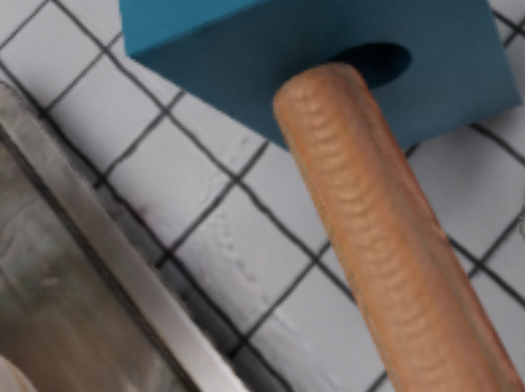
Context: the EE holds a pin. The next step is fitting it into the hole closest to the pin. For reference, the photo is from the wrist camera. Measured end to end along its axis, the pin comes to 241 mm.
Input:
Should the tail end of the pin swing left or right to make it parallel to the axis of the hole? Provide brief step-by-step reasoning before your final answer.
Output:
Leading end at [315, 88]
50 mm back along its center line: [392, 253]
If it were straight, that would be at [359, 266]
The difference has a component of 35.3 px right
At about 4.13 px/mm, that's 35.3 / 4.13 = 8.5 mm
Its tail end leans asin(8.5 / 50) = 10° that way, so its leading end points left
Final answer: Left
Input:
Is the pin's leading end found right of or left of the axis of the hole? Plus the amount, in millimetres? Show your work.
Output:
Leading end at [315, 88], hole at [364, 69]
Gap along the axis ≈ 1.7 mm
Pushed straight in, it lands at [313, 83]
Its miss has a component of 52.9 px left
Scale that way ≈ 3.7 px/mm
Offset = 52.9 / 3.7 = 14.3 mm
Final answer: Left, 14.3 mm
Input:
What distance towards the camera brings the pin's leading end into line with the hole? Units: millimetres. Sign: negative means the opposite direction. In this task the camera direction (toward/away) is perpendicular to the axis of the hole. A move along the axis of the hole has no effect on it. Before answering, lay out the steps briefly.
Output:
Leading end at [315, 88], hole at [364, 69]
Gap along the axis ≈ 1.7 mm
Pushed straight in, it lands at [313, 83]
Its miss has a component of 1.3 px farther from the camera
Scale that way ≈ 1.77 px/mm
Offset = 1.3 / 1.77 = 0.7 mm
Final answer: +0.7
